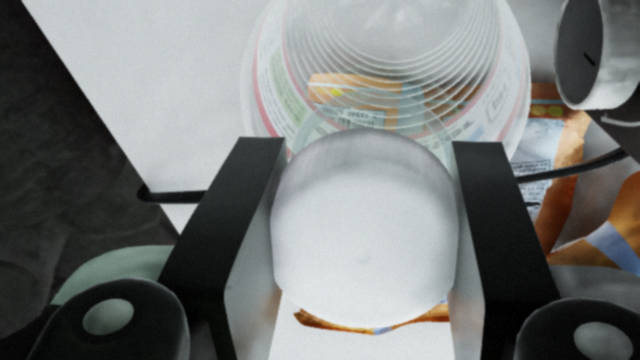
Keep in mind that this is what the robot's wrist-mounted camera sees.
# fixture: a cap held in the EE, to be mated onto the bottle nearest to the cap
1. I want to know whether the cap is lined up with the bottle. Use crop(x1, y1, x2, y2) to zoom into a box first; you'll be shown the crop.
crop(200, 0, 510, 310)
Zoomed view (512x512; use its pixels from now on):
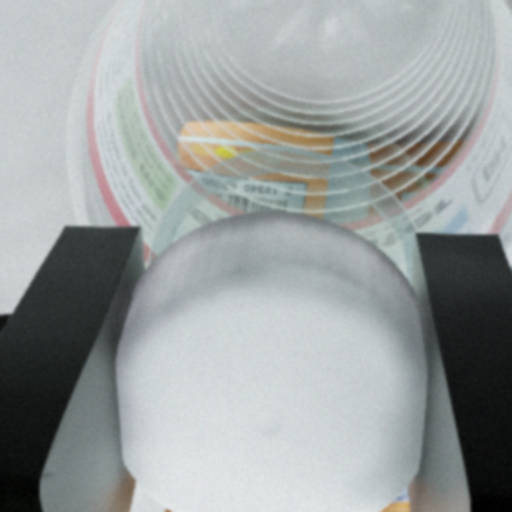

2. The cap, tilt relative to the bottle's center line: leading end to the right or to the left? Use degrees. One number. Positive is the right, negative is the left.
-2

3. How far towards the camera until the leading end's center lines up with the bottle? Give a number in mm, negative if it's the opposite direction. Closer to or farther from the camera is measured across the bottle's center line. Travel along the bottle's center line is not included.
0.4

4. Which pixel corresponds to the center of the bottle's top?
(284, 286)

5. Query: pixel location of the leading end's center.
(272, 350)

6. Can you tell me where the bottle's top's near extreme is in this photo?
(301, 153)

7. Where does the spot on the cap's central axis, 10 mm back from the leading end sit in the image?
(268, 416)

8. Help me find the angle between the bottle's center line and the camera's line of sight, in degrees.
28

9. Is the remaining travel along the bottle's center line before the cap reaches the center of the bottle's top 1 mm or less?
no

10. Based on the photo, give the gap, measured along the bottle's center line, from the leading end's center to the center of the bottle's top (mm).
11.7

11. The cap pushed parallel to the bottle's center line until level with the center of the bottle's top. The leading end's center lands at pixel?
(280, 288)

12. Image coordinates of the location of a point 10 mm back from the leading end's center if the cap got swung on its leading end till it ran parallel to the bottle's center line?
(263, 415)
